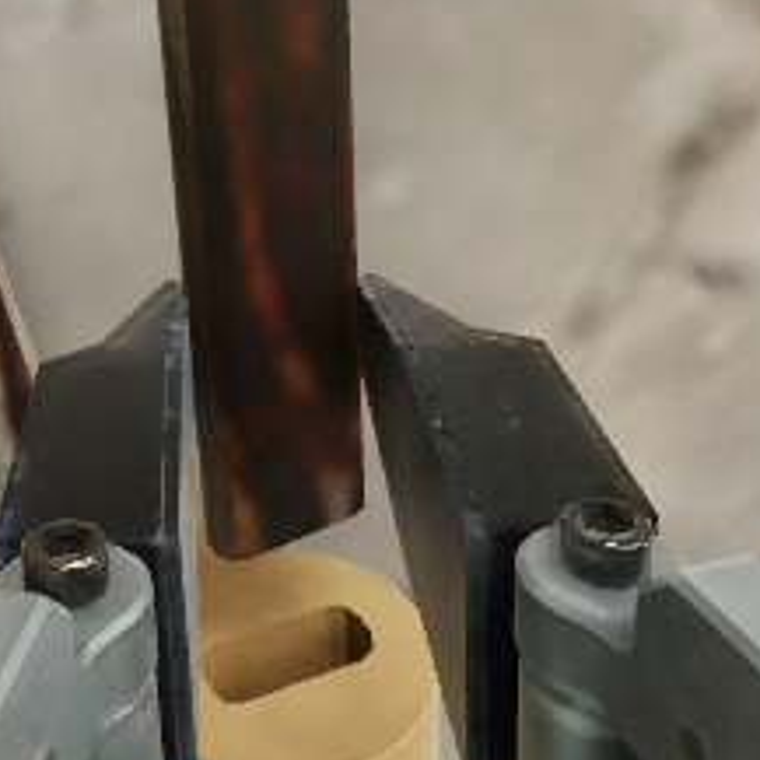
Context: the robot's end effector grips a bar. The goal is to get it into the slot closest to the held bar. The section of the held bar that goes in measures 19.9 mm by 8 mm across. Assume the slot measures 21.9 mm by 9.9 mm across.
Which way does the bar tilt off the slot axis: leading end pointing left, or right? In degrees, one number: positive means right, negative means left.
0.3
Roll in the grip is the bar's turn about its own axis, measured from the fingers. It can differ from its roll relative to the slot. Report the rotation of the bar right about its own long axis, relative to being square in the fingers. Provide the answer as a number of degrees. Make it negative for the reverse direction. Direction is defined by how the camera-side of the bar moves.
26.3
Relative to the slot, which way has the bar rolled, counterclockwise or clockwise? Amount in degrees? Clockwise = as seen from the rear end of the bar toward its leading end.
counterclockwise, 6.3 deg
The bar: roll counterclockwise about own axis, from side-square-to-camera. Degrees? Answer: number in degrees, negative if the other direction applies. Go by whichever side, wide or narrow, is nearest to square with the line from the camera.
28.7
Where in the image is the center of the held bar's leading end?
[285, 518]
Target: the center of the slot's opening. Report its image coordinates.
[287, 652]
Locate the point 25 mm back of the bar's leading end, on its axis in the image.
[274, 334]
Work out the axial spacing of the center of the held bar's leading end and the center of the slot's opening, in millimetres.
20.6 mm
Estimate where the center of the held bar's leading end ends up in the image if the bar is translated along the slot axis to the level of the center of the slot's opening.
[292, 653]
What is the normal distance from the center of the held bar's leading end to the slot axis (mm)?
0.7 mm
